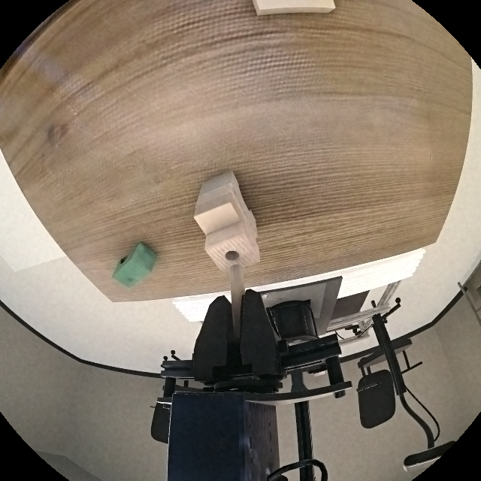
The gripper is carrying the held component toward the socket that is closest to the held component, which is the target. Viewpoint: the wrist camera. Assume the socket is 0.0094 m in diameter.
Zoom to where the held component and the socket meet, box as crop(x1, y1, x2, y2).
crop(190, 250, 290, 350)
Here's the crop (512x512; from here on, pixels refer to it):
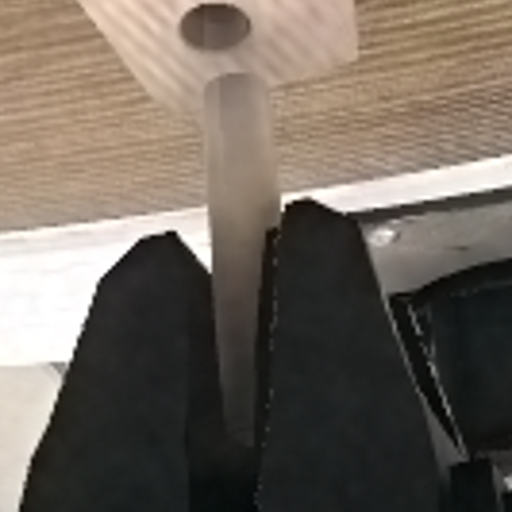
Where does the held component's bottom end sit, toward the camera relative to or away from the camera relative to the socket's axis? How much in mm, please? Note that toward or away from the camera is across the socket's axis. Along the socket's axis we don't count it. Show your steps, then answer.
Leading end at [235, 91], socket at [215, 30]
Gap along the axis ≈ 6.2 mm
Pushed straight in, it lands at [234, 57]
Its miss has a component of 27.4 px away from the camera
Scale that way ≈ 5.03 px/mm
Offset = 27.4 / 5.03 = 5.4 mm
Answer: 5.4 mm away
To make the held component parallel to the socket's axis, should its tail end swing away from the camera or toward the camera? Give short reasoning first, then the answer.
If it were straight, the held component would be seen about 49° from end-on
It's seen about 56° from end-on
Its tail end leans 56 - 49 = 7° away from the camera, so its leading end points toward the camera
Answer: Toward
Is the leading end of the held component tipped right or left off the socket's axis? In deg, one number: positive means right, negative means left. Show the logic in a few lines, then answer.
Leading end at [235, 91]
30 mm back along its center line: [252, 295]
If it were straight, that would be at [239, 282]
The difference has a component of 13.2 px right
At about 8.49 px/mm, that's 13.2 / 8.49 = 1.6 mm
Its tail end leans asin(1.6 / 30) = 3° that way, so its leading end points left
Answer: -3
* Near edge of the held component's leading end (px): [235, 71]
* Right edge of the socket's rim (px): [251, 30]
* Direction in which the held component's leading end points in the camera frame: [-0.08, -0.74, 0.67]
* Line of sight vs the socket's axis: 45°
